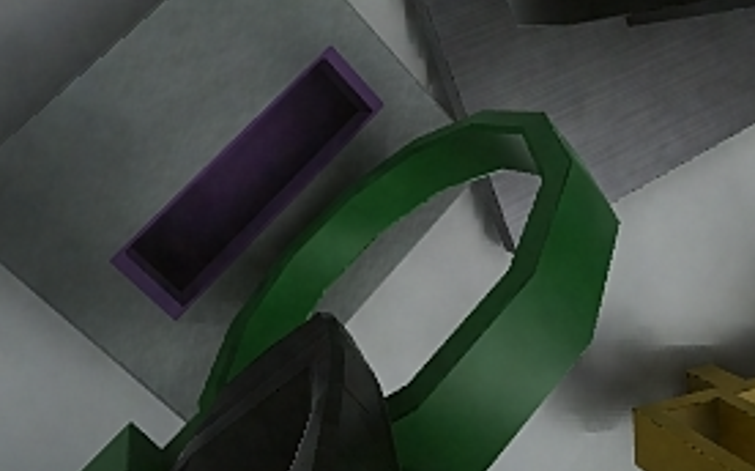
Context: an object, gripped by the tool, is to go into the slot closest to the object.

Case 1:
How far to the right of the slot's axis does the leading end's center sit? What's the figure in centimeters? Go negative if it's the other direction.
1.63

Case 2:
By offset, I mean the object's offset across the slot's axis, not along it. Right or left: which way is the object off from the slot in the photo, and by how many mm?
Right, 16.3 mm

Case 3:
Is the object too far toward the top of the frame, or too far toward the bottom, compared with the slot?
Too far toward the bottom

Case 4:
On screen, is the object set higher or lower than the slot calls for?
lower

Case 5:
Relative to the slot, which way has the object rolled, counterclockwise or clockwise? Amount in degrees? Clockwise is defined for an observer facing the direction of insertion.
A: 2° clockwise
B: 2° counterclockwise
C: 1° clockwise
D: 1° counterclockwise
A
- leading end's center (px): [331, 238]
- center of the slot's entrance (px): [256, 177]
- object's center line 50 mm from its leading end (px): [423, 308]
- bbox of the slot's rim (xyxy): [123, 56, 373, 307]
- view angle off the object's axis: 20°
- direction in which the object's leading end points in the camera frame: [-0.29, 0.01, 0.96]

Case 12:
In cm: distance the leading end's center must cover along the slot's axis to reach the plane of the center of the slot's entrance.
Hard to tell from nearly end-on: probably 0.00 to 1.00 cm. A look from the side would settle it.
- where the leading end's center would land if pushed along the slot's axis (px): [327, 235]
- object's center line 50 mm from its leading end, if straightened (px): [426, 309]
